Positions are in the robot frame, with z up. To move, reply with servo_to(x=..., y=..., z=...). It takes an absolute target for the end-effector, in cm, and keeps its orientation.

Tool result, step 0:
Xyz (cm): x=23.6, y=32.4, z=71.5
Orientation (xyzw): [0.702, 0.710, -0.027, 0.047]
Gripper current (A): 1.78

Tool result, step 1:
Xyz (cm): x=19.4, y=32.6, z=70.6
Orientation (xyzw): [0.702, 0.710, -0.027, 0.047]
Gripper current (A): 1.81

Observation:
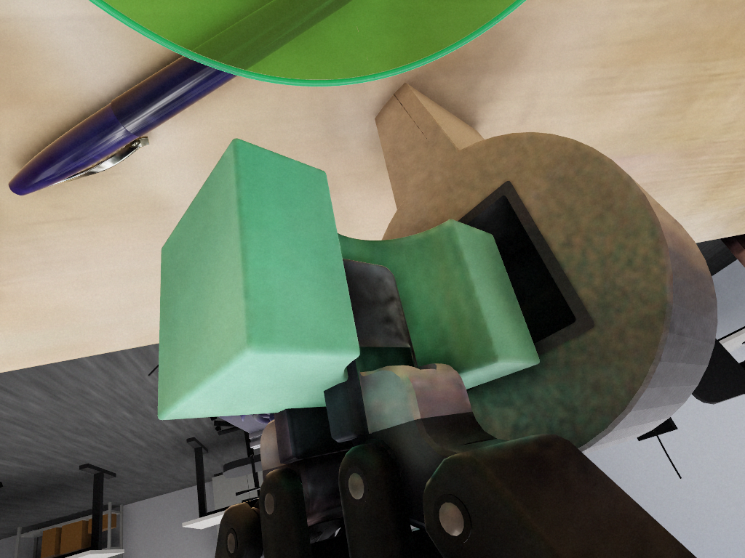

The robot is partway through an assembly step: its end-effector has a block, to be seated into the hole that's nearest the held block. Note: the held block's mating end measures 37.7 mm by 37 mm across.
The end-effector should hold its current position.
servo_to(x=19.4, y=32.6, z=70.6)
